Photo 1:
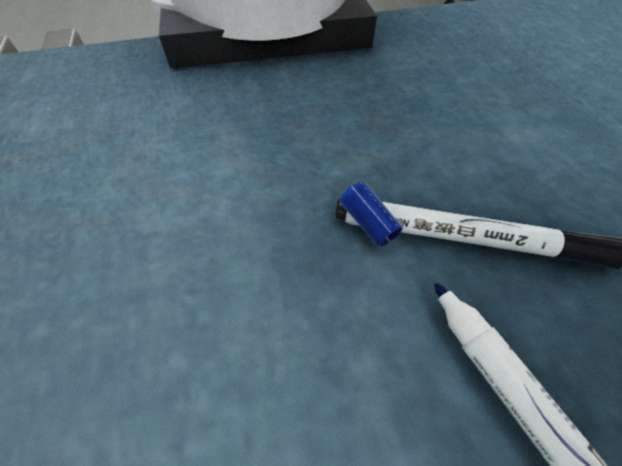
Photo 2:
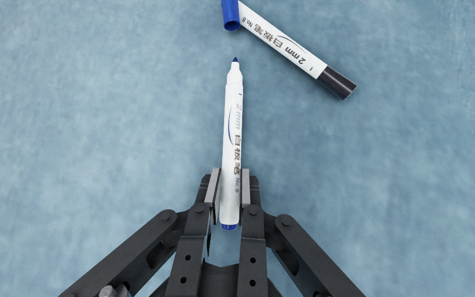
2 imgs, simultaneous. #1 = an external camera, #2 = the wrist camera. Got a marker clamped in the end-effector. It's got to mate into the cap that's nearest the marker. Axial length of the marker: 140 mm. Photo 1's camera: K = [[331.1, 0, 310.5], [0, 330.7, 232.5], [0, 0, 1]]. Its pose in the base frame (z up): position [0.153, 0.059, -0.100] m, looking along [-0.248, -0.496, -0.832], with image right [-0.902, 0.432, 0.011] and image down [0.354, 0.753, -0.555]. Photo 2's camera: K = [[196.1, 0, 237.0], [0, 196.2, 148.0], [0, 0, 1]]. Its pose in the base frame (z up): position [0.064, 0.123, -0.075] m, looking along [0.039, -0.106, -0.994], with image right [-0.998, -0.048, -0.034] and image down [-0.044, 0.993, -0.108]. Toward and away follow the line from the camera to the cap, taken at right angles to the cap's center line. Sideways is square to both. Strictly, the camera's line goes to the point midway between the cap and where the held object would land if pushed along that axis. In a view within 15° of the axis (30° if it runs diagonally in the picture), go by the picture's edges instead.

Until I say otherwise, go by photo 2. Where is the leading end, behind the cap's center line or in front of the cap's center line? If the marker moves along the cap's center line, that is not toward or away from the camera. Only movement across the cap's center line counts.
in front
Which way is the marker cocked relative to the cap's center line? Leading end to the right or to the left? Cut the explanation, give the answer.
right
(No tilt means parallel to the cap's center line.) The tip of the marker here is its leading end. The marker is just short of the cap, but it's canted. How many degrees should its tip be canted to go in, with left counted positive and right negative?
+8°
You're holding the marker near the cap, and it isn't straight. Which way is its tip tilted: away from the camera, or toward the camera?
away
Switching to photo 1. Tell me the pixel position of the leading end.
(435, 283)
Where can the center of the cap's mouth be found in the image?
(390, 237)
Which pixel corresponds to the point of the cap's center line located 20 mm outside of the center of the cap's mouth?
(419, 270)
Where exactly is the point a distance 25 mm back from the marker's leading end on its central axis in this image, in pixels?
(475, 335)
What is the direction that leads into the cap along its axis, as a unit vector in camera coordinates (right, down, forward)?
[-0.56, -0.75, 0.36]
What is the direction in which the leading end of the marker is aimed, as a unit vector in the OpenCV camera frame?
[-0.44, -0.74, 0.51]
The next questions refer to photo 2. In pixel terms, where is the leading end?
(235, 57)
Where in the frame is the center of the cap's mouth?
(232, 25)
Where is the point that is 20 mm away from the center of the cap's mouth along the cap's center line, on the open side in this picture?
(234, 48)
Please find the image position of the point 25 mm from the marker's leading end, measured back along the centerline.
(234, 85)
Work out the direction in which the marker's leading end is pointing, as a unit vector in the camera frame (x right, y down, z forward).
[0.03, -0.99, 0.13]
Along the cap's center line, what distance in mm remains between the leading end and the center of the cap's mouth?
29.0 mm
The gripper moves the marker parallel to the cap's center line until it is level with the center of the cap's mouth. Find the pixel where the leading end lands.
(232, 23)
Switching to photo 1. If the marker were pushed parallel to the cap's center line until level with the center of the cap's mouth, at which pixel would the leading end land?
(392, 234)
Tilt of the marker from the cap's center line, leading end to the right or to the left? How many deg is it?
3° right
